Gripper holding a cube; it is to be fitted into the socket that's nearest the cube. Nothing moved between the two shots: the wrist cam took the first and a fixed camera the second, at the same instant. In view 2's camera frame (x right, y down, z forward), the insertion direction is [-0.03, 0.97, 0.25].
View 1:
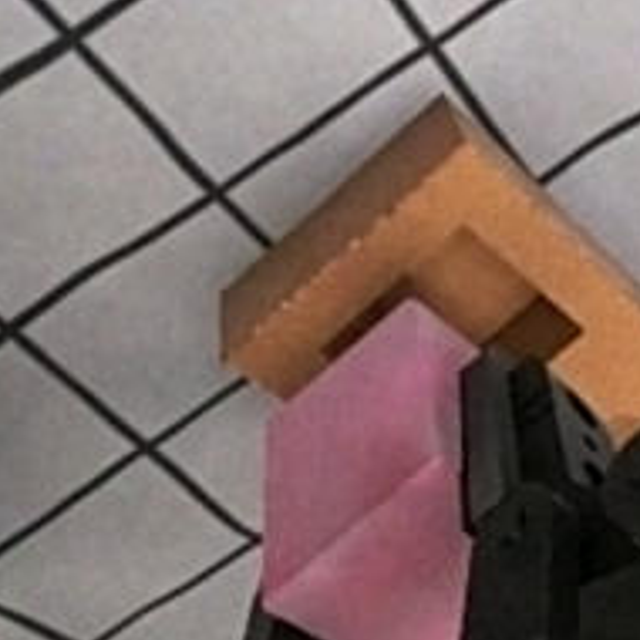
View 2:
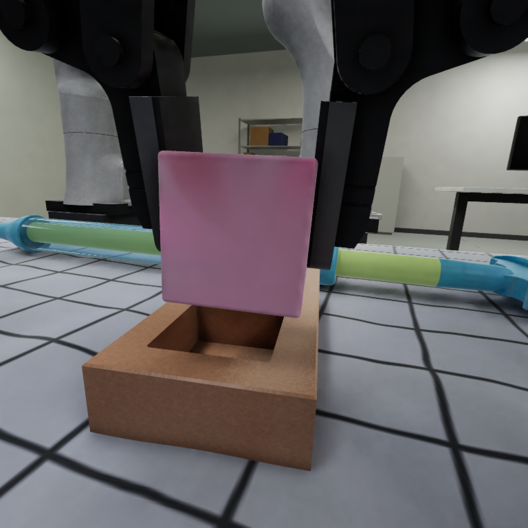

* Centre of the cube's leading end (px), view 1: [409, 412]
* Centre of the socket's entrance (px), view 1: [456, 340]
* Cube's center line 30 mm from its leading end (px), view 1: [436, 563]
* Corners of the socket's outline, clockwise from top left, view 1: [315, 350], [462, 222], [587, 331], [450, 445]
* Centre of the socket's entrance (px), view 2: [226, 325]
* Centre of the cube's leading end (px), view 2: [245, 285]
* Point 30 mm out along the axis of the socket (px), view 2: [226, 234]
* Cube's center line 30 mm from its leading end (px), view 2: [250, 176]
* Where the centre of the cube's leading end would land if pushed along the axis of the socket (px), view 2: [244, 340]
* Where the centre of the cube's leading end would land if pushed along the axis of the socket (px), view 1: [393, 346]
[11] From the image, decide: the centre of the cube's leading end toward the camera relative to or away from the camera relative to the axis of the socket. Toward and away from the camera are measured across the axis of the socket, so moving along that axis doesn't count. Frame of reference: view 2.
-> Toward
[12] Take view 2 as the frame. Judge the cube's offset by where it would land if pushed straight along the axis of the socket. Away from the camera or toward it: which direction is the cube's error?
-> Toward the camera.
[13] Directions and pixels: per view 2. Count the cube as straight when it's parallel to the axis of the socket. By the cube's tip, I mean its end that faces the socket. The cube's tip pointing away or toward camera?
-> away
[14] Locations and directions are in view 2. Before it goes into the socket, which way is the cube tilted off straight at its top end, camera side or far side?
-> Camera side
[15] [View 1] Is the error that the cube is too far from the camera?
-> No
